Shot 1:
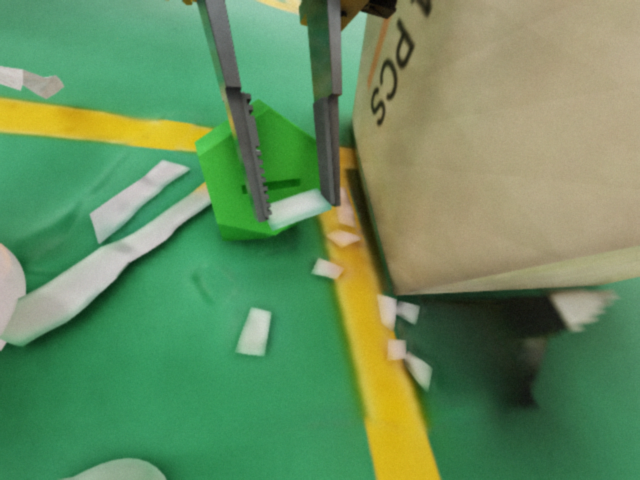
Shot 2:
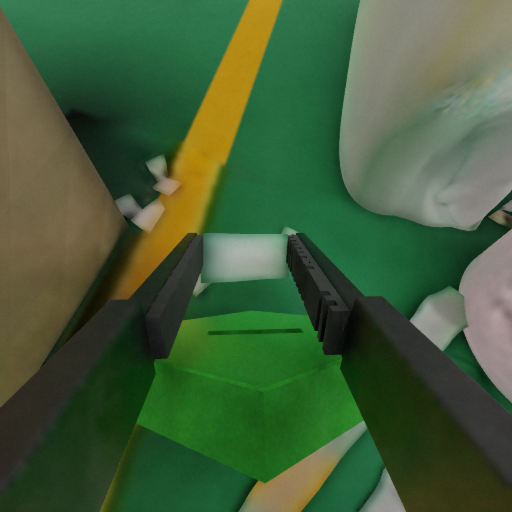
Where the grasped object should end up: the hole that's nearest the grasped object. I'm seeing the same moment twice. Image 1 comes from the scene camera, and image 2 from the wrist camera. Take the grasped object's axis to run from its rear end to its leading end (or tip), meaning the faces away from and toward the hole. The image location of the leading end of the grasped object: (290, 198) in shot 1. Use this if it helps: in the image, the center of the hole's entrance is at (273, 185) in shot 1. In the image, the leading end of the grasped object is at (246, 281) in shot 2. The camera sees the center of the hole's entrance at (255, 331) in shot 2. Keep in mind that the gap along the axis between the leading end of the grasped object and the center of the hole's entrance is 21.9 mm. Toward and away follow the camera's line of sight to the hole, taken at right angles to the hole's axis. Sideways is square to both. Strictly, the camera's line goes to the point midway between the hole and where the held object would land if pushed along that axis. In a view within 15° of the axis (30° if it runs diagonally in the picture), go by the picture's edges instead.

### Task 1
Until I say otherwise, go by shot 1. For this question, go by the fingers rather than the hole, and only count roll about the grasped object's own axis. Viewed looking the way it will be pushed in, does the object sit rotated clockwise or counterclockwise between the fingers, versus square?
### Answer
counterclockwise

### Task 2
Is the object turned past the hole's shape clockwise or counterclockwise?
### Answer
counterclockwise

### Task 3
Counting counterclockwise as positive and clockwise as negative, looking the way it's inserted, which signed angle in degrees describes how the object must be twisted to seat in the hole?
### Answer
-9°
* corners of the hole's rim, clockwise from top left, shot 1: (241, 185), (300, 177), (300, 186), (242, 194)
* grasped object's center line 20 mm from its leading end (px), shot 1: (303, 216)
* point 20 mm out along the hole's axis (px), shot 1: (283, 200)
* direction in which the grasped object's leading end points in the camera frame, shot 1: [-0.47, -0.65, 0.60]
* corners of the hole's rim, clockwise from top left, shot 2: (208, 330), (300, 328), (304, 332), (206, 335)
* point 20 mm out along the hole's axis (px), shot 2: (254, 285)
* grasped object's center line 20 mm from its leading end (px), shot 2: (245, 235)
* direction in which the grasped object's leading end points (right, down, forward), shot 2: [0.02, 1.00, -0.06]
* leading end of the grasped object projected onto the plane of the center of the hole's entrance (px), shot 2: (246, 333)
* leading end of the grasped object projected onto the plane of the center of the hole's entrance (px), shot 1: (278, 182)

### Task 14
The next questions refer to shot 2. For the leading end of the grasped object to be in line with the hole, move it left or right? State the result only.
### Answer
right

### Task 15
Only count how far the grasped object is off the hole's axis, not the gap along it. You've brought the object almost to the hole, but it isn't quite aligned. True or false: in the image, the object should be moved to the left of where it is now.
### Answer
False
